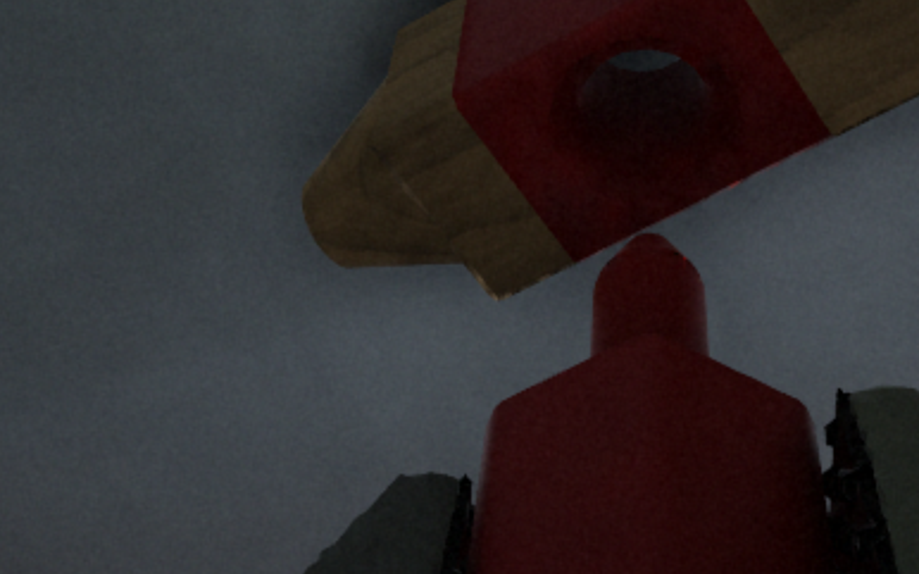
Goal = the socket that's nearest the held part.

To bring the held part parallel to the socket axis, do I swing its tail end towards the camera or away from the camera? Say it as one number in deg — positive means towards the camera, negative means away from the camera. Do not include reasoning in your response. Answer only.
-5

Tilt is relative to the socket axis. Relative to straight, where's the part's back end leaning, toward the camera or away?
It's leaning toward the camera.

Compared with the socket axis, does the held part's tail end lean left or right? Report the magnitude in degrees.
left, 1°

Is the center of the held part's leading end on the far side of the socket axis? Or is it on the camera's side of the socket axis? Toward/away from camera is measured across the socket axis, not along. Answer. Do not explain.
far side
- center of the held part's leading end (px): (649, 251)
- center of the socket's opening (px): (645, 121)
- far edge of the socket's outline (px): (648, 194)
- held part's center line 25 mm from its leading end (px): (650, 509)
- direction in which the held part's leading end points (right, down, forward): [0.02, -0.43, 0.90]
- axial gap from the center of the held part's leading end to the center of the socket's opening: 5 mm
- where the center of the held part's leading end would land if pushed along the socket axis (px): (647, 207)
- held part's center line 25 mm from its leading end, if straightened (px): (659, 538)
